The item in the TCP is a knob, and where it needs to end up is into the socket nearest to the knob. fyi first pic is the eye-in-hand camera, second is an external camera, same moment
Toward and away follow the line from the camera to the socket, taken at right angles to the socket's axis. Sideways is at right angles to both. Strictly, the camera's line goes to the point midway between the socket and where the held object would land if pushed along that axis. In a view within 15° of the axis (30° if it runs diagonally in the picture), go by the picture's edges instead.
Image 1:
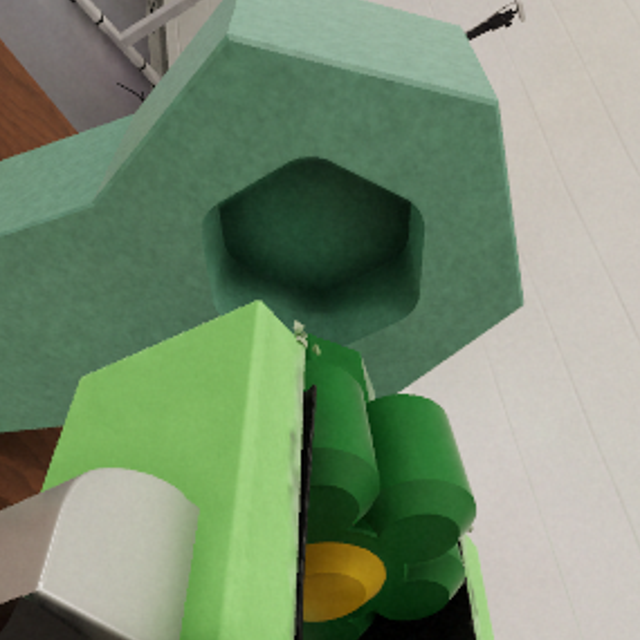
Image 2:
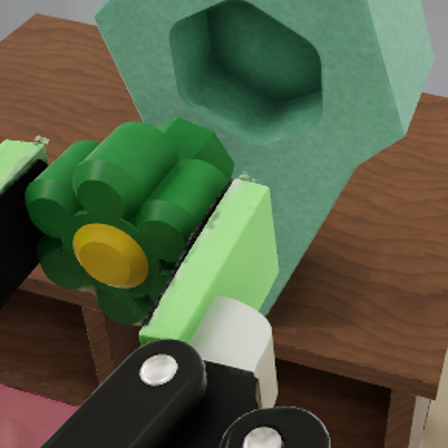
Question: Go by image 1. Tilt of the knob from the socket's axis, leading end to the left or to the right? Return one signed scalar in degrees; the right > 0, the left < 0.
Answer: -4
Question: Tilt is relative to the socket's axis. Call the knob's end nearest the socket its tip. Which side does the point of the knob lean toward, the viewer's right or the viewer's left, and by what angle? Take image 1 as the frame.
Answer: The viewer's left, 4°
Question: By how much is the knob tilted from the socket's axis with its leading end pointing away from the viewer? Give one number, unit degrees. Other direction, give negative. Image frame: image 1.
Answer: 3
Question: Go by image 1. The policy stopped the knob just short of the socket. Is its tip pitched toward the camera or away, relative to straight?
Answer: Its tip is pitched away from the camera.
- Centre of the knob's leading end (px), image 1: [302, 389]
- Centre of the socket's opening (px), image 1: [314, 267]
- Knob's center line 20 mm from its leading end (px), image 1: [311, 496]
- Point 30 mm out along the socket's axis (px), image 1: [314, 382]
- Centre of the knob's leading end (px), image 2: [189, 159]
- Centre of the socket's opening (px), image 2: [246, 76]
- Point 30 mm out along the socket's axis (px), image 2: [192, 151]
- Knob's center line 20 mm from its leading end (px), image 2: [143, 216]
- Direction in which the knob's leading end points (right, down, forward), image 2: [0.24, -0.48, 0.84]
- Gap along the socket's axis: 0.0309 m
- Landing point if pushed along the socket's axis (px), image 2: [244, 82]
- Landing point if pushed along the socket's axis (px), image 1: [304, 269]
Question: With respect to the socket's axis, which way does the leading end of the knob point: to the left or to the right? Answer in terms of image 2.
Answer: Right
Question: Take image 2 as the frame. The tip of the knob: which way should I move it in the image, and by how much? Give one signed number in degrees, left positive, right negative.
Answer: 3°
